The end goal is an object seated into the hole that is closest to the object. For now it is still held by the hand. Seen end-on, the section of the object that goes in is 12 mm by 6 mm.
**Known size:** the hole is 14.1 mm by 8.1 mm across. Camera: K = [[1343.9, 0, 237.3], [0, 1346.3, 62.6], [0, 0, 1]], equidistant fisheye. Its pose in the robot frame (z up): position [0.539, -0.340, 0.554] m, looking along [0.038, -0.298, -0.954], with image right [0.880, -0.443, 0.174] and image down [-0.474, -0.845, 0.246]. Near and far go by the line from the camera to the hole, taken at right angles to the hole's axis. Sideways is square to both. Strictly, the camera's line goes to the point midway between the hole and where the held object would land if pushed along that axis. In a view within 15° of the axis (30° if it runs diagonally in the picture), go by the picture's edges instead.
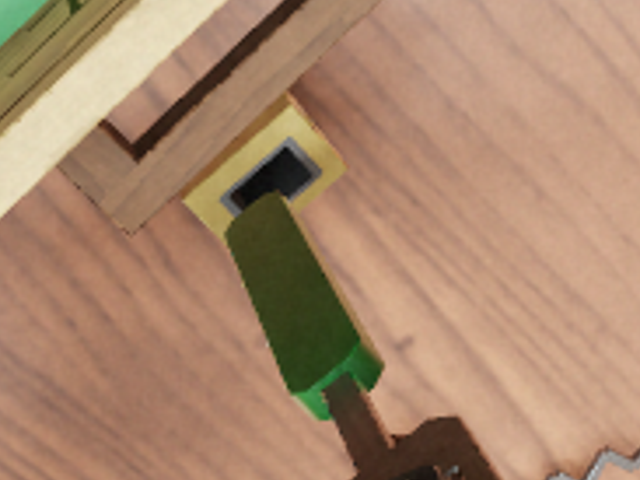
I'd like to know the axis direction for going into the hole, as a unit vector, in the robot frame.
[0.00, 0.00, -1.00]
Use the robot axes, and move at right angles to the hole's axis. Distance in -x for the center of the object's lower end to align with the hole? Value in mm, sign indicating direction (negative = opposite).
-4.8
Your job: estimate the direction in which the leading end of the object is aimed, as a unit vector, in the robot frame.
[0.01, -0.01, -1.00]
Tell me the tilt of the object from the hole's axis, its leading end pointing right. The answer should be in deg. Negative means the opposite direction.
1
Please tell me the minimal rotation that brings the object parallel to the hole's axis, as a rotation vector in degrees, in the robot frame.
[1, 1, 0]
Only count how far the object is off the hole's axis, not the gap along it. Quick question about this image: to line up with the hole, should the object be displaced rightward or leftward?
It should be displaced rightward.
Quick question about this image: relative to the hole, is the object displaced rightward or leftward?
It's displaced leftward.
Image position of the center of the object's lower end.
(258, 219)
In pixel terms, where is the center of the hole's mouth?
(271, 186)
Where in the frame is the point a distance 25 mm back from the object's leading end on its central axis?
(286, 276)
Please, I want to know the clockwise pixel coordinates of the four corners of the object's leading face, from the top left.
(224, 225), (270, 188), (291, 212), (246, 249)
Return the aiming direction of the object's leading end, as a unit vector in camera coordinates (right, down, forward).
[-0.16, -0.24, 0.96]
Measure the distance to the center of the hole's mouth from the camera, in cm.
24.3 cm
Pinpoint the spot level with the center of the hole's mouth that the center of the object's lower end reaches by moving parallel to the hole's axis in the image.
(242, 189)
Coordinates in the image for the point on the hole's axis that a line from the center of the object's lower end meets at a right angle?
(288, 215)
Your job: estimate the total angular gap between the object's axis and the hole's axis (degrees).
1
